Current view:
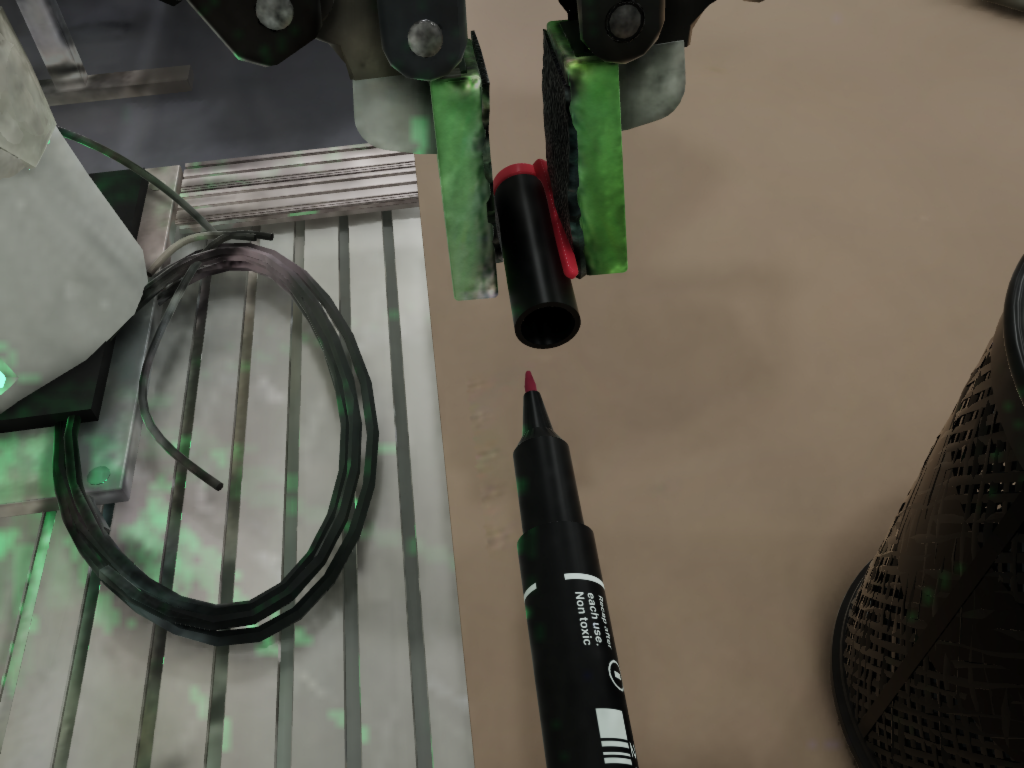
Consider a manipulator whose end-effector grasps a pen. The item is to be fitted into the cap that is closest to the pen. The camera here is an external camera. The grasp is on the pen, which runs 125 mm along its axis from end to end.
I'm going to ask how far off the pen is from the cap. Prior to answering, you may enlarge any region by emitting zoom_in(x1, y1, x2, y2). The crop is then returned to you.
zoom_in(410, 270, 670, 530)
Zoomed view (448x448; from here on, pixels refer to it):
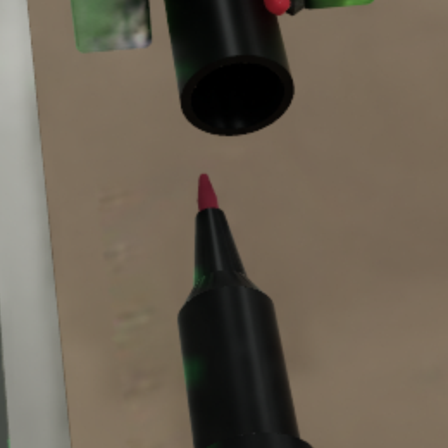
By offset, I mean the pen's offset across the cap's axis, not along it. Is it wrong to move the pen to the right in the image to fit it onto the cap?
No
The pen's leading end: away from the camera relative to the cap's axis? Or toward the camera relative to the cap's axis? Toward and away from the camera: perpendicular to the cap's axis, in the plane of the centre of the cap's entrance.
away
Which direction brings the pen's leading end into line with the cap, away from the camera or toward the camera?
toward
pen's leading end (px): x=203, y=174
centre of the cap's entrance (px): x=237, y=96
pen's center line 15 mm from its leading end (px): x=224, y=305
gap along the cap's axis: 5.8 mm
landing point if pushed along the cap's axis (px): x=195, y=129
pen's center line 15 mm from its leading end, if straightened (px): x=225, y=303
